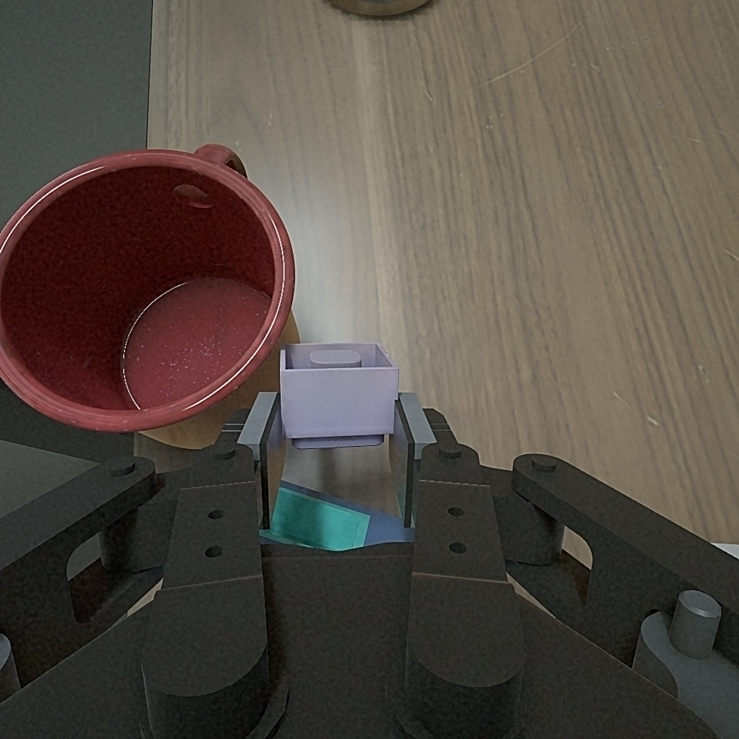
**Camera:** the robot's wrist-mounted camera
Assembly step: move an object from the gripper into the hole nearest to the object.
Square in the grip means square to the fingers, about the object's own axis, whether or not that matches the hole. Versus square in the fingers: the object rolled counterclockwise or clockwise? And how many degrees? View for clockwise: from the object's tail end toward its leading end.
Counterclockwise, 6°
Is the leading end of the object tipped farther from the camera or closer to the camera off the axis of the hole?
Farther
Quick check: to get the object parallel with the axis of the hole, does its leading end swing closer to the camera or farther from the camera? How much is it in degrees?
Closer, 9°
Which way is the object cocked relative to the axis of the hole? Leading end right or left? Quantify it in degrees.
Right, 15°
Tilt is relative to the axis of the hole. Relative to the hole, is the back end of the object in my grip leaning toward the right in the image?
No
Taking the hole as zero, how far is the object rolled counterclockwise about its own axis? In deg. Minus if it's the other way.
+16
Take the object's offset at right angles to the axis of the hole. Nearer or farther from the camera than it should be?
nearer
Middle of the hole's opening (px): (306, 519)
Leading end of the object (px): (335, 430)
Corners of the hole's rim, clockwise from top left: (271, 487), (360, 516), (348, 559), (240, 523)
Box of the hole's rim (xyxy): [240, 487, 360, 559]
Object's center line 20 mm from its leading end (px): (335, 367)
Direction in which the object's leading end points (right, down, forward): [-0.02, 0.96, 0.27]
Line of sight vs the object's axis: 68°
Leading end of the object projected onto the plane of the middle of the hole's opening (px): (308, 523)
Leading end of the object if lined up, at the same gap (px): (333, 427)
